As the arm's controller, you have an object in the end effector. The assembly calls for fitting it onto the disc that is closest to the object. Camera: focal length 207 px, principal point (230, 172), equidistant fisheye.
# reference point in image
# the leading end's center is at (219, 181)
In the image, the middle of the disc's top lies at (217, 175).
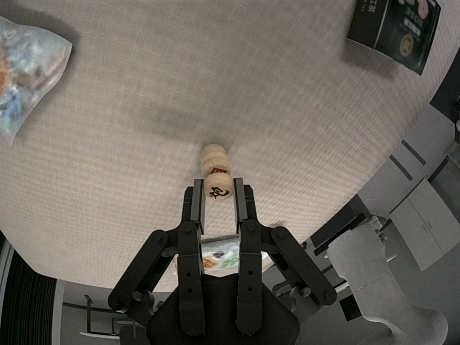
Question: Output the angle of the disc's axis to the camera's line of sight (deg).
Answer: 45.4 degrees
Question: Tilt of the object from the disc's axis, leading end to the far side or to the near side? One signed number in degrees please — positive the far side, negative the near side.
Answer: -1.0
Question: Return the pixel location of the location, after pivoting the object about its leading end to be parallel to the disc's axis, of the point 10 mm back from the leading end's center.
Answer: (221, 191)
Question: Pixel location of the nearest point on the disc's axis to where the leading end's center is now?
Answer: (218, 181)
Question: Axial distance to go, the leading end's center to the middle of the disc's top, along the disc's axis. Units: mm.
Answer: 7 mm
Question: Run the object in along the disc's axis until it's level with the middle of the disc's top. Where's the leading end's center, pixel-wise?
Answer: (217, 175)
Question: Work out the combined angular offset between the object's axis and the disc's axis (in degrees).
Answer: 10.1 degrees
